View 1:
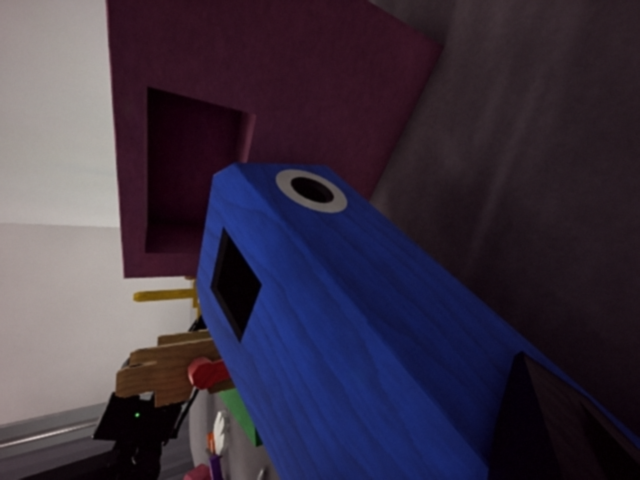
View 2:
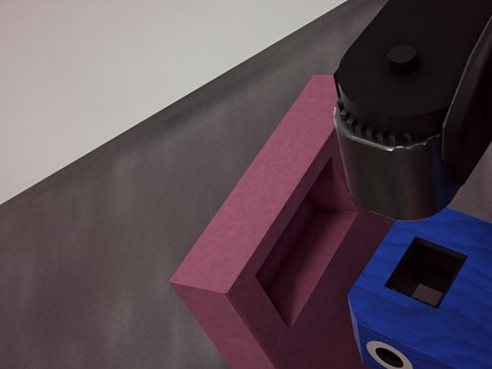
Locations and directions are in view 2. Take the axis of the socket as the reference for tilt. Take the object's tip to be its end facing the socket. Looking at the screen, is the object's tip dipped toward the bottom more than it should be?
No
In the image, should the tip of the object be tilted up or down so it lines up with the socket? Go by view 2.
down
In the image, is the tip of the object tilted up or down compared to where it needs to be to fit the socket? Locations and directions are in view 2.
up
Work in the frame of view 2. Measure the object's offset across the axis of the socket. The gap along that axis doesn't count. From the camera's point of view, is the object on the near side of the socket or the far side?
The far side.
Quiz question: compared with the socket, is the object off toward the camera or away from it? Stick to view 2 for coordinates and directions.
Away from it
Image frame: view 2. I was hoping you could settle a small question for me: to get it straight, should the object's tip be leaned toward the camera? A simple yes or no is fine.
No
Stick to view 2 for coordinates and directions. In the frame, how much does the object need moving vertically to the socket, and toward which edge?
8 mm, toward the top edge
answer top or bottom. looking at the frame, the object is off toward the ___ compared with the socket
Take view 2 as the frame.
bottom
